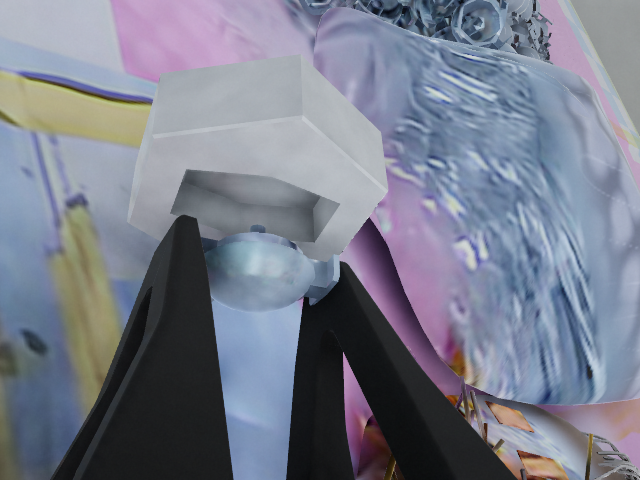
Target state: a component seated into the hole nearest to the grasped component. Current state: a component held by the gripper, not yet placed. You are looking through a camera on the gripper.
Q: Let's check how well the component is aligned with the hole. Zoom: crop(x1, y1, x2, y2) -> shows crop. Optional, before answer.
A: crop(70, 20, 410, 360)
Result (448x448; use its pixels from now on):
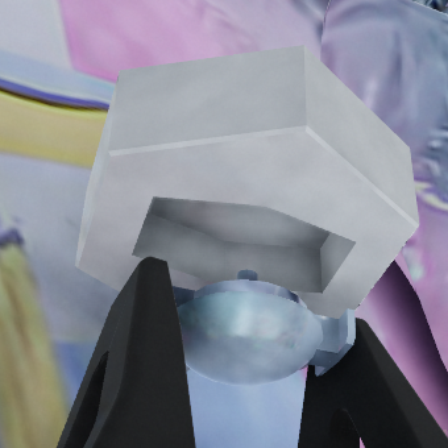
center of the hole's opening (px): [244, 248]
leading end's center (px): [247, 275]
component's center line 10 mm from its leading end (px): [245, 327]
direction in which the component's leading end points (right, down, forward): [-0.01, -0.84, 0.54]
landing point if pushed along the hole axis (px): [247, 254]
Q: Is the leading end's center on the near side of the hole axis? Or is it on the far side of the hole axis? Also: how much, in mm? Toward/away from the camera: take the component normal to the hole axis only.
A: 1.6 mm to the far side
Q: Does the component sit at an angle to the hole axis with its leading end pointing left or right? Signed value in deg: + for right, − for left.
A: 1
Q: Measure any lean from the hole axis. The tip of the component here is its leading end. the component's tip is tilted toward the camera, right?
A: yes
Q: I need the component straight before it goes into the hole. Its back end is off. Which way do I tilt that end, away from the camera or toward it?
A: Toward the camera.
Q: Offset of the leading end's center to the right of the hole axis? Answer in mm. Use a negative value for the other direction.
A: 0.6
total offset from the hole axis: 1.7 mm
